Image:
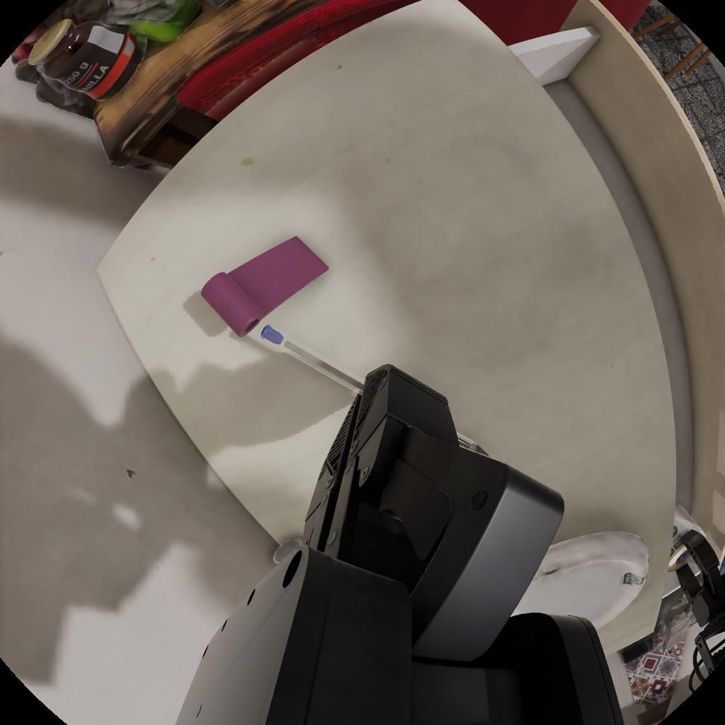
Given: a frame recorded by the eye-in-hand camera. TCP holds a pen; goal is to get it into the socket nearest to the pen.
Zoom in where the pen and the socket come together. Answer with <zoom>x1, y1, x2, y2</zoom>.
<zoom>230, 290, 330, 390</zoom>
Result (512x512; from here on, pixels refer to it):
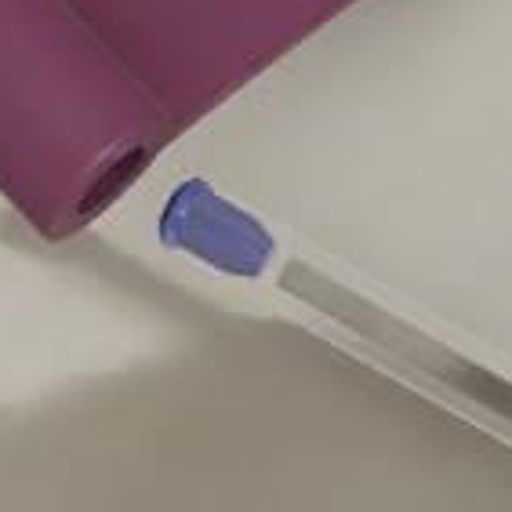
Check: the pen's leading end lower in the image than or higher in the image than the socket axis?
Higher
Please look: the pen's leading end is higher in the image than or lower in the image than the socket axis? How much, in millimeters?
2.6 mm higher
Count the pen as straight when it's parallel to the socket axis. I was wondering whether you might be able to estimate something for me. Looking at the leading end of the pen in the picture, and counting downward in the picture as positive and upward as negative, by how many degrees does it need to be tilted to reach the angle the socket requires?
-15°
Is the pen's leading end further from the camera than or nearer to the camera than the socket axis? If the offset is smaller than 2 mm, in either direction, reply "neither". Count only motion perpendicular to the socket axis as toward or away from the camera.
Further
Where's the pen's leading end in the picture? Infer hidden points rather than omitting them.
[171, 205]
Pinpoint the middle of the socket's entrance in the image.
[110, 180]
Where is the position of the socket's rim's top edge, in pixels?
[144, 147]
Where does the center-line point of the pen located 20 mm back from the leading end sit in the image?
[345, 306]
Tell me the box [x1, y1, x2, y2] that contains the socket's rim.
[76, 146, 144, 214]
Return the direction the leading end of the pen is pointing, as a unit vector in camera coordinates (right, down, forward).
[-0.86, -0.50, -0.10]
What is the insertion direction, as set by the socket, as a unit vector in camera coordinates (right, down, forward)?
[-0.70, -0.71, -0.10]
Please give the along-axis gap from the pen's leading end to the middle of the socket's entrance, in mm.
4.6
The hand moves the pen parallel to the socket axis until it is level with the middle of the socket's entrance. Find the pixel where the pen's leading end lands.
[140, 173]
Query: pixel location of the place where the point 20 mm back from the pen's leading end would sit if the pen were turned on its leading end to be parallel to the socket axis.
[312, 350]
